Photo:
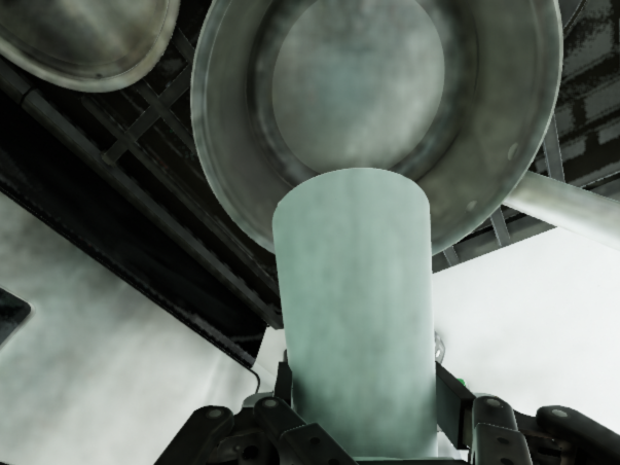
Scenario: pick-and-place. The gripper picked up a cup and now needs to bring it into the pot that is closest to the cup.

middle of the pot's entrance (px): (357, 150)
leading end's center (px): (347, 225)
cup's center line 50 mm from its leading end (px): (353, 304)
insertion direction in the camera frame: [0.10, -0.72, 0.69]
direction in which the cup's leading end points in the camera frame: [0.00, -0.91, 0.41]
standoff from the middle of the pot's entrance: 28.7 mm
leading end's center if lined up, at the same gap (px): (359, 172)
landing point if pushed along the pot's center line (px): (347, 200)

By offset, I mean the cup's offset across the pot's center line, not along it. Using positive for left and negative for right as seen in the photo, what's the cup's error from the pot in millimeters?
+7.8 mm

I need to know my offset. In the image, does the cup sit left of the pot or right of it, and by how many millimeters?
Left of it, 7.8 mm

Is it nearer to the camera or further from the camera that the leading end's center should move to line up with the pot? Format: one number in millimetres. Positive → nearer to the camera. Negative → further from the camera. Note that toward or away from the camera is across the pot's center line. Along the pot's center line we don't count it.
+31.1

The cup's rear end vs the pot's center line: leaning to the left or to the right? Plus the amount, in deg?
right, 2 degrees

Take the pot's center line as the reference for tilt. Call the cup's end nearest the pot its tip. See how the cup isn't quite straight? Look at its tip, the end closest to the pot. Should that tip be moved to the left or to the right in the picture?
Right

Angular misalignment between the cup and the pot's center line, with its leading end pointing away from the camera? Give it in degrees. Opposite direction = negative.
-20
